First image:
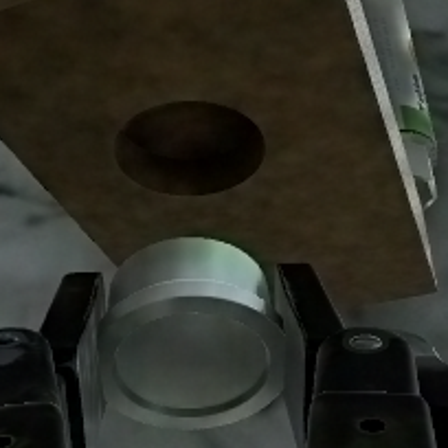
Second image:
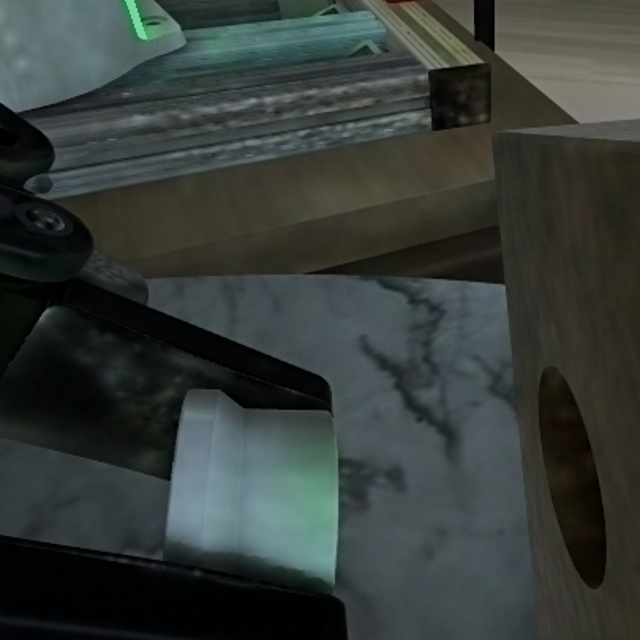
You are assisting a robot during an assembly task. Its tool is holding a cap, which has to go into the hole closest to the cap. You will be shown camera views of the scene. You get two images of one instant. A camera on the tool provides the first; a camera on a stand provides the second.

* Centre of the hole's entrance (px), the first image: [189, 151]
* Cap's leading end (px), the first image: [188, 296]
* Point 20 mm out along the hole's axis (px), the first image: [190, 234]
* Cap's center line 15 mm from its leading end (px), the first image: [191, 359]
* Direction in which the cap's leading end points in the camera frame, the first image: [-0.04, -0.64, 0.77]
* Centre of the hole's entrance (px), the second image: [567, 473]
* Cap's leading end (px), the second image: [322, 522]
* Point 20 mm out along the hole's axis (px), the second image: [425, 503]
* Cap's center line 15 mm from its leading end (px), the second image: [193, 530]
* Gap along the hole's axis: 33 mm
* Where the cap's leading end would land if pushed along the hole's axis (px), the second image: [566, 471]
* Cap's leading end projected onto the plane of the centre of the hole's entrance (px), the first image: [187, 152]
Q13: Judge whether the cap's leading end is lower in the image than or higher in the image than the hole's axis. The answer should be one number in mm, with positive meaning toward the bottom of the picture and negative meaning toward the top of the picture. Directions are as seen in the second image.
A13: 0
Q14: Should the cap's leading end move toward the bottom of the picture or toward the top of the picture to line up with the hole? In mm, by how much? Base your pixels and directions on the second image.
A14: 0 mm
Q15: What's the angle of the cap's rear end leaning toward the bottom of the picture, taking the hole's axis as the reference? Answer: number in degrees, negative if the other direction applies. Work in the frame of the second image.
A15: -9
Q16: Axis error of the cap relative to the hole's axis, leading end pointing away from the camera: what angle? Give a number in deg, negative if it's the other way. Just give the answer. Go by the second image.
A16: 13
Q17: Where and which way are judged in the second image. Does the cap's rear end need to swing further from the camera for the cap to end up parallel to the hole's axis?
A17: Yes
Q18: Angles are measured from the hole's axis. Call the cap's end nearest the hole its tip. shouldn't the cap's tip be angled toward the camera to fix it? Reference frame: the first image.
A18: yes
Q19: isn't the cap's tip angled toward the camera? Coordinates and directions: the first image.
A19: no
